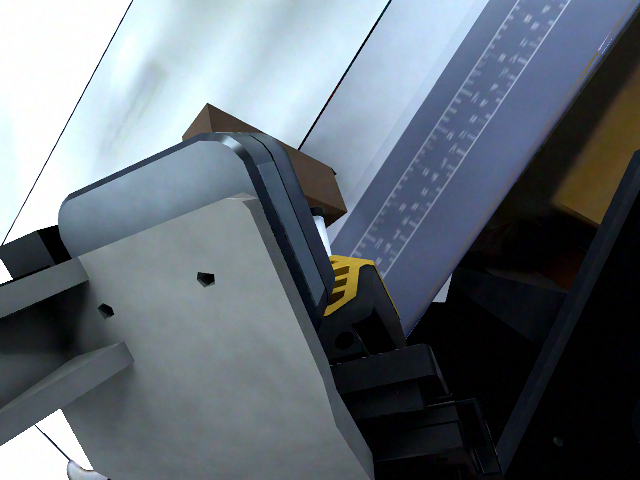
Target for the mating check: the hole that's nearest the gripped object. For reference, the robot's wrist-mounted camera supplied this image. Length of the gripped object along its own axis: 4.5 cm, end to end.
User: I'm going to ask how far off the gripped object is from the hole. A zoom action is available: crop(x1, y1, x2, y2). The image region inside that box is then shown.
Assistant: crop(260, 170, 360, 270)
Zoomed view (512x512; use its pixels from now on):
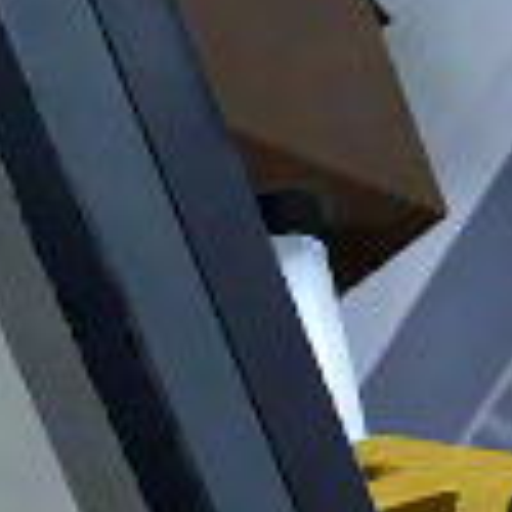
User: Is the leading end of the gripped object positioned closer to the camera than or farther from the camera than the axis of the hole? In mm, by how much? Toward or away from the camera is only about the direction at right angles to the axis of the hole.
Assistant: farther, 4.5 mm
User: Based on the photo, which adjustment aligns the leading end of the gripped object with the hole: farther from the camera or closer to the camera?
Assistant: closer
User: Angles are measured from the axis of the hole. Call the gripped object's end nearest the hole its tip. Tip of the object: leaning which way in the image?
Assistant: Right
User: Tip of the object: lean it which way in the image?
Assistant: Left
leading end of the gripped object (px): x=285, y=256
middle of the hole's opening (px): x=273, y=221
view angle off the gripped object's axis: 57 deg
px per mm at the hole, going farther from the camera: 5.5
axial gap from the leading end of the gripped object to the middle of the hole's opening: 1.6 mm
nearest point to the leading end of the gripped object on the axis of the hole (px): x=277, y=234
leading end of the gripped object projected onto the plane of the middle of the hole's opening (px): x=281, y=243
